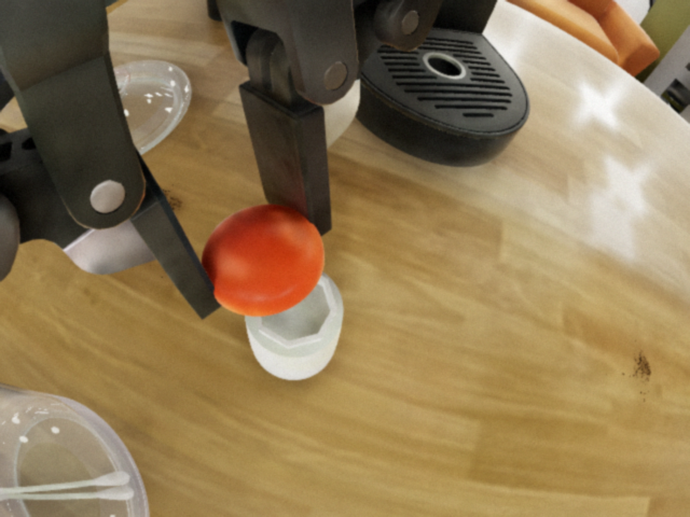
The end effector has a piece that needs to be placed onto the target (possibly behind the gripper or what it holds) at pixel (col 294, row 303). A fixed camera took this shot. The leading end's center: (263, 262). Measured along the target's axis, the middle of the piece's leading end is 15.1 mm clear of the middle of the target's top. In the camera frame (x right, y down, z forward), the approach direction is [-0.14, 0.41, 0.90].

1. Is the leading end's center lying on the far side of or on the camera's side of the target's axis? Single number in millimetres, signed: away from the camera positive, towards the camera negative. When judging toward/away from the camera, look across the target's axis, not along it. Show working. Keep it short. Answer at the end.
Leading end at (263, 262), target at (294, 303)
Gap along the axis ≈ 15.1 mm
Pushed straight on, it lands at (267, 283)
Its miss has a component of 21.9 px away from the camera
Scale that way ≈ 3.44 px/mm
Offset = 21.9 / 3.44 = 6.4 mm
Final answer: 6.4
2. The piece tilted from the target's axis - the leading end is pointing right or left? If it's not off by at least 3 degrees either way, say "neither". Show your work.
Leading end at (263, 262)
10 mm back along its center line: (254, 235)
If it were straight, that would be at (260, 243)
The difference has a component of 5.8 px left
At about 4.61 px/mm, that's 5.8 / 4.61 = 1.3 mm
Its tail end leans asin(1.3 / 10) = 7° that way, so its leading end points right
Final answer: right
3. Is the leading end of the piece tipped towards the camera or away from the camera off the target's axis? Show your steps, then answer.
Leading end at (263, 262)
10 mm back along its center line: (254, 235)
If it were straight, that would be at (260, 243)
The difference has a component of 8.8 px away from the camera
At about 4.13 px/mm, that's 8.8 / 4.13 = 2.1 mm
Its tail end leans asin(2.1 / 10) = 12° that way, so its leading end points towards the camera
Final answer: towards
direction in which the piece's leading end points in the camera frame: [0.02, 0.58, 0.81]
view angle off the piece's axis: 37 degrees
